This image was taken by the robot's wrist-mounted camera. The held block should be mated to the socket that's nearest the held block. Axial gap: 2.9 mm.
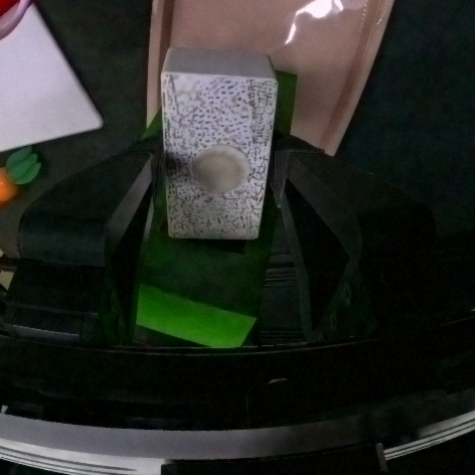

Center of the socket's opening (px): (208, 223)
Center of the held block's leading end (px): (213, 220)
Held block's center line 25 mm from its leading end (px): (215, 175)
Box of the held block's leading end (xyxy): [168, 202, 257, 239]
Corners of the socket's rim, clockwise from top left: (175, 192), (255, 214), (245, 256), (158, 232)
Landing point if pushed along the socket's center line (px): (212, 224)
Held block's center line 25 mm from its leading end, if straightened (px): (221, 181)
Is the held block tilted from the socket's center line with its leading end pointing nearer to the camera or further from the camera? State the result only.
Nearer
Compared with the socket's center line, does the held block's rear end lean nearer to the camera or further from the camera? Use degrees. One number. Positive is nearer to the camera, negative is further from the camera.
-7
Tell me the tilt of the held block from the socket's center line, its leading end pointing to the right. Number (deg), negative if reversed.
6
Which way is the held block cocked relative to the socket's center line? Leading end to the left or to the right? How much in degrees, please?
6 degrees right
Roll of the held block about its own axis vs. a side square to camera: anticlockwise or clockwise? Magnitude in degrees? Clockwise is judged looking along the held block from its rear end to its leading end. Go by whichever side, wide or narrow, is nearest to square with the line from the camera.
1 degree anticlockwise
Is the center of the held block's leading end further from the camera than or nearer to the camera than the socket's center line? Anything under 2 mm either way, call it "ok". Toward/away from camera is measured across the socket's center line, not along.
ok
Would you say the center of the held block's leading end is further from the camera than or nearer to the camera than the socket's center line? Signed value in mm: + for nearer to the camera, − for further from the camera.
0.2
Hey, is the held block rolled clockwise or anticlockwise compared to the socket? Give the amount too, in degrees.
13 degrees anticlockwise
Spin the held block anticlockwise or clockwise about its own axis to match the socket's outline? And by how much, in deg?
13 degrees clockwise
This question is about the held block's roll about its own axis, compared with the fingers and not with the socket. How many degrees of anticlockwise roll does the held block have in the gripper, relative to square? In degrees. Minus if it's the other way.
-2
